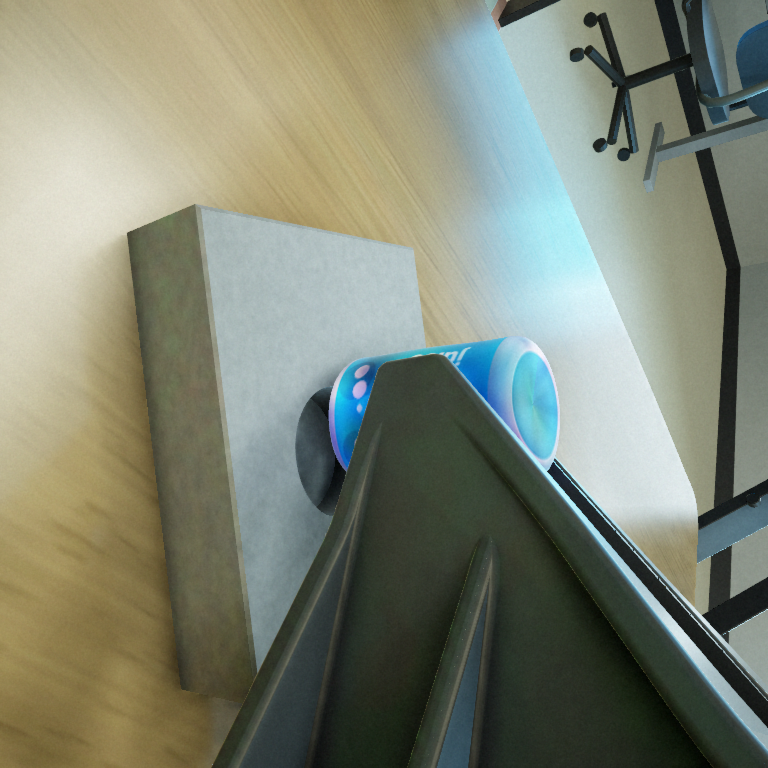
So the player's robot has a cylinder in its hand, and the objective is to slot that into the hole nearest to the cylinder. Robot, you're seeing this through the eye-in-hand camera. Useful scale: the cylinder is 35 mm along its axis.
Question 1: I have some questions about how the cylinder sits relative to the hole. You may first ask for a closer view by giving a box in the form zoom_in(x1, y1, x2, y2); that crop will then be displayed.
zoom_in(160, 220, 560, 620)
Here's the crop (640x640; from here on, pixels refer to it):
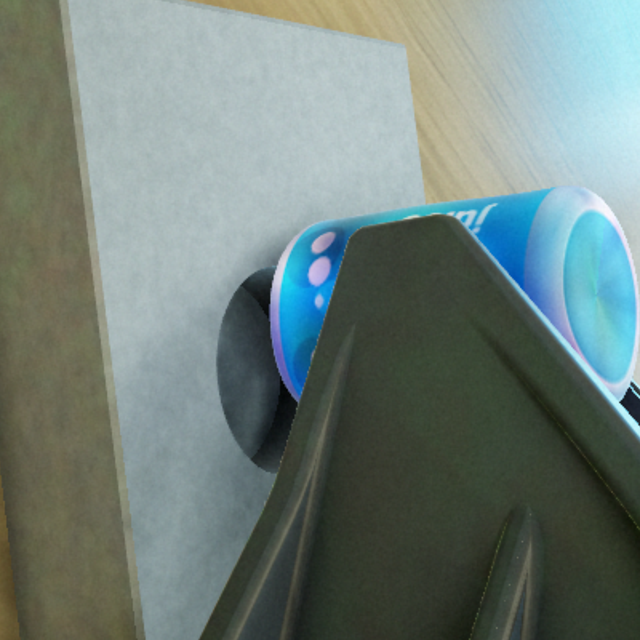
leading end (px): (317, 321)
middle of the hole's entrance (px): (287, 369)
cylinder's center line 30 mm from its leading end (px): (558, 302)
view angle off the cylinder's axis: 52 degrees
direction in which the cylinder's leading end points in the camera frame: [-0.80, 0.10, 0.59]
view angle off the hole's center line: 50 degrees
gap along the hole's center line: 3.3 mm
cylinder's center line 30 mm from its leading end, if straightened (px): (558, 296)
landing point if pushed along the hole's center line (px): (295, 324)
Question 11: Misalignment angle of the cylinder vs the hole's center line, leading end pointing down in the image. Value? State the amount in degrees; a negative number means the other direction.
-1
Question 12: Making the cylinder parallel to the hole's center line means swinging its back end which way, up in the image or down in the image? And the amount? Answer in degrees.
up, 1 degree
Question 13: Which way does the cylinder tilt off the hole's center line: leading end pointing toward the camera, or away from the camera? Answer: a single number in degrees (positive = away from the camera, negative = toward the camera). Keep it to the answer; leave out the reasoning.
0
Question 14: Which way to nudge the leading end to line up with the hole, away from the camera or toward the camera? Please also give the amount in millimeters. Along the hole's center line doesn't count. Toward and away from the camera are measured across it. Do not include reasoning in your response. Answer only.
toward, 2.3 mm
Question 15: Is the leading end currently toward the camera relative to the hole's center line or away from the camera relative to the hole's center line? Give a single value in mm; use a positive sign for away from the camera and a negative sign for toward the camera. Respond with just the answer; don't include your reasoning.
2.3
